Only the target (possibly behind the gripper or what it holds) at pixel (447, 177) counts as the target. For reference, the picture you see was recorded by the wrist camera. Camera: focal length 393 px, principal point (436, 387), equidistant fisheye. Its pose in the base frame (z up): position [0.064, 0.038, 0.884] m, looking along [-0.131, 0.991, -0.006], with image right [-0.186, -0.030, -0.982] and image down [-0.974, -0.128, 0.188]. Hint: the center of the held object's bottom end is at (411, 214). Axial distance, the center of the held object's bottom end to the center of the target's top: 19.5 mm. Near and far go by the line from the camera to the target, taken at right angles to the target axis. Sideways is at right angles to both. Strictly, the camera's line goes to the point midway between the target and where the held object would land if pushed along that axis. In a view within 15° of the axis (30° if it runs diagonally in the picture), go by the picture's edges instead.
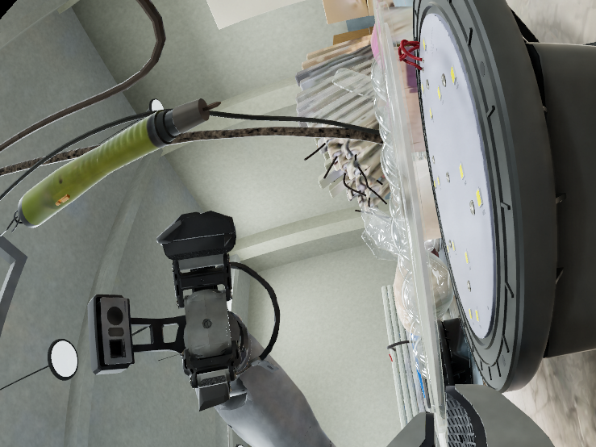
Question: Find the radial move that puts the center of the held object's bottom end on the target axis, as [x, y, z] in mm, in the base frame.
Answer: [14.5, -3.2, 0.0]
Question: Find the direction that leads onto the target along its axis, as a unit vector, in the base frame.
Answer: [0.00, 0.00, -1.00]
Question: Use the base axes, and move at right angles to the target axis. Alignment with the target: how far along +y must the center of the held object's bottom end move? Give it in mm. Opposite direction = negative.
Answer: -3
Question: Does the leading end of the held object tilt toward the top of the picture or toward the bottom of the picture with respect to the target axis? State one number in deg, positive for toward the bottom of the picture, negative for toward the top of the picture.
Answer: +2
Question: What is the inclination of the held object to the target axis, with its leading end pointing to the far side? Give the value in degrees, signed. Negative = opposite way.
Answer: 0
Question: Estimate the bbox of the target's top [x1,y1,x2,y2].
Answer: [418, 13, 490, 338]
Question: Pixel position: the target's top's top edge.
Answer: (419, 29)
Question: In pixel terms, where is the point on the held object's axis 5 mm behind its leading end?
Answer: (400, 216)
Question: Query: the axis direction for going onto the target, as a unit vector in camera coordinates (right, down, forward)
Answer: [0.98, -0.19, 0.01]
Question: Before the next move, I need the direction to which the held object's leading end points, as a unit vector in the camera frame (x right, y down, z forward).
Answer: [0.99, -0.15, 0.03]
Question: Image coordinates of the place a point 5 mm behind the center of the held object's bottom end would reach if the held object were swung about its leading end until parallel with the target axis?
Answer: (400, 216)
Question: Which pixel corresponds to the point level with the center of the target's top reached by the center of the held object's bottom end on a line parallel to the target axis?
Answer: (452, 207)
